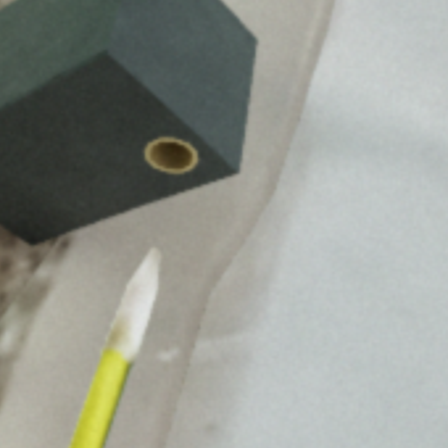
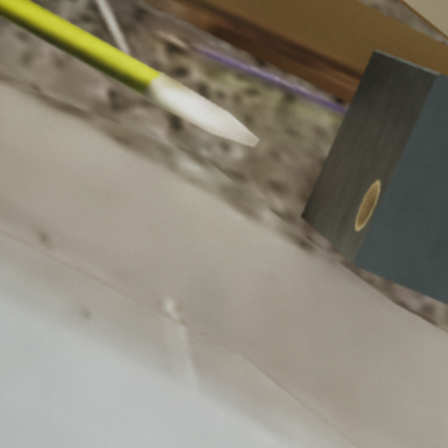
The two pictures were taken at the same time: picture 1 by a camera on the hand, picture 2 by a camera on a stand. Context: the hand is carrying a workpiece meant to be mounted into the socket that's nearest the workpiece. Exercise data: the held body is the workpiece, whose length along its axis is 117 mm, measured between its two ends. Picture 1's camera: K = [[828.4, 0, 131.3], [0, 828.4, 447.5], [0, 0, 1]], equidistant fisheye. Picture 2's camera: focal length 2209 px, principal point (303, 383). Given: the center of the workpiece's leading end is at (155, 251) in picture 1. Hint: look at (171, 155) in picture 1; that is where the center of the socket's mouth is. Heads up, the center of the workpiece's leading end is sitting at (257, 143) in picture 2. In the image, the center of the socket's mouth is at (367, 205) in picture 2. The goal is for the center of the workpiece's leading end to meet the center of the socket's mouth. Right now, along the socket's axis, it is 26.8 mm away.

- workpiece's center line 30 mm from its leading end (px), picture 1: (106, 391)
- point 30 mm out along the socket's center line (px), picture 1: (147, 277)
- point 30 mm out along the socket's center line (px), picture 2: (233, 148)
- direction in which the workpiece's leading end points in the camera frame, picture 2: [0.87, 0.47, 0.17]
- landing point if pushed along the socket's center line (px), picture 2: (377, 194)
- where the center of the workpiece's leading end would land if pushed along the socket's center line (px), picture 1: (176, 142)
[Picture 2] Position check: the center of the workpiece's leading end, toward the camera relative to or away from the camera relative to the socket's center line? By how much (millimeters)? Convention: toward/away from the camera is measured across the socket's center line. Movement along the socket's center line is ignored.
toward, 4.0 mm
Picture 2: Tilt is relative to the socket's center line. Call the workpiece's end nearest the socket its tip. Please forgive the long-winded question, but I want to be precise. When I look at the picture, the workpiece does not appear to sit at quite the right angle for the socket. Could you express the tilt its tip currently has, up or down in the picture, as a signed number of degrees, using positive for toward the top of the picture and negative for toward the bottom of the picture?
-6°
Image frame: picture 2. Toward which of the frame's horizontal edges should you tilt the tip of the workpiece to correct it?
Toward the top edge
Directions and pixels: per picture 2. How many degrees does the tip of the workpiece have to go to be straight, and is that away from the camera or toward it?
4°, away from the camera
